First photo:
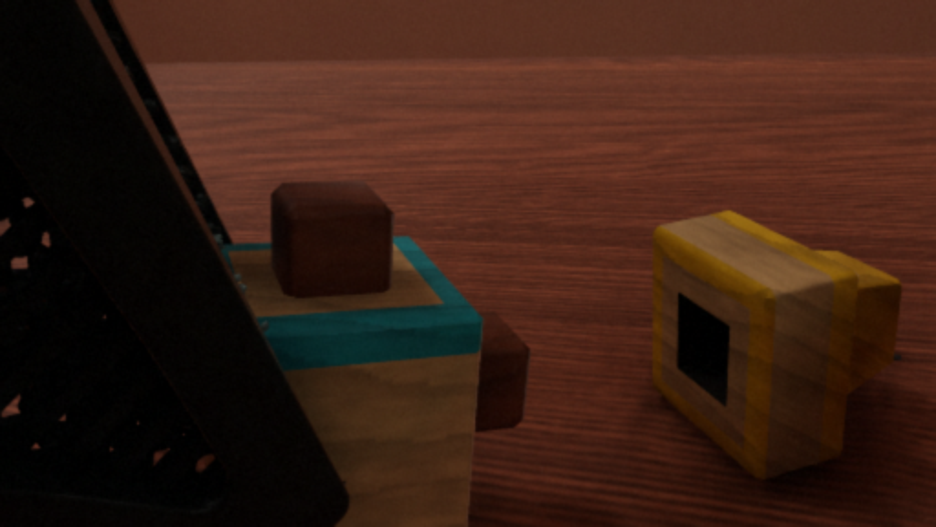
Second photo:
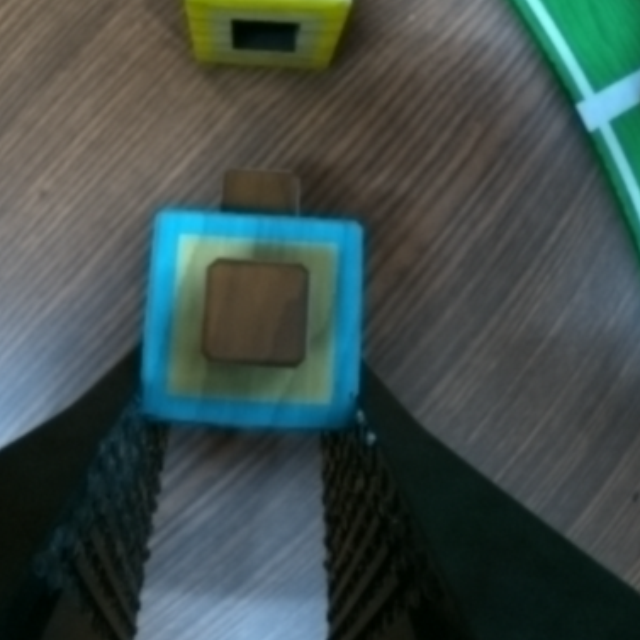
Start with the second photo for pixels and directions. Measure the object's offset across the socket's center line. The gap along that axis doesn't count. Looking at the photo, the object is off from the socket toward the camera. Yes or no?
Yes
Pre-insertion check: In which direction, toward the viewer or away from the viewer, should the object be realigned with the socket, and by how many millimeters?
Away from the viewer, 5.0 mm
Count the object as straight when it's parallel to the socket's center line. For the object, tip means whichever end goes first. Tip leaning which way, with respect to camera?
Away from the camera.
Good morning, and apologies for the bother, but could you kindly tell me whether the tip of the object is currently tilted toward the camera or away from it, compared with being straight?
Away
